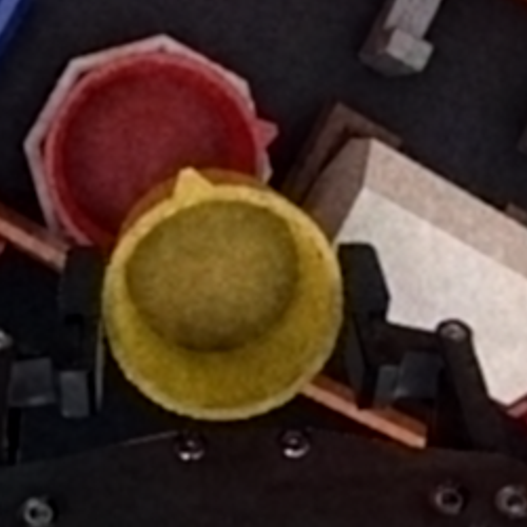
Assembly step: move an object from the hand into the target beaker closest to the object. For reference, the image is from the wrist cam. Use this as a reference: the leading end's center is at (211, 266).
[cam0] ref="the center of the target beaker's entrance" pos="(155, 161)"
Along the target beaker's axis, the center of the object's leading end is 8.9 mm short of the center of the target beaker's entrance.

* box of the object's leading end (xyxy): [113, 169, 308, 360]
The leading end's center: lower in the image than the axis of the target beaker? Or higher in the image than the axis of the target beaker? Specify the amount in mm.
25.5 mm lower
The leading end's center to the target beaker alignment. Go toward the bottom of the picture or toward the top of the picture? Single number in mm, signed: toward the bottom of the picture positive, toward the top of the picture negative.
-25.5
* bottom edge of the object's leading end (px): (210, 360)
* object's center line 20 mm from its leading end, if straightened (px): (223, 280)
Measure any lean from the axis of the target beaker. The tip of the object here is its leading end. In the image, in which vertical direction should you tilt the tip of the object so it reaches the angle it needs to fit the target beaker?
Down
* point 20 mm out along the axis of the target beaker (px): (161, 164)
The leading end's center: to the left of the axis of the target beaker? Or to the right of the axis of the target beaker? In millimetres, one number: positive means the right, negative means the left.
+13.2
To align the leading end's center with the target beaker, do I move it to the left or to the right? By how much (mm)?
13.2 mm left
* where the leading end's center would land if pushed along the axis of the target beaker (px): (207, 261)
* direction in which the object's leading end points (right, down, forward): [0.02, 0.03, 1.00]
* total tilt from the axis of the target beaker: 5 degrees
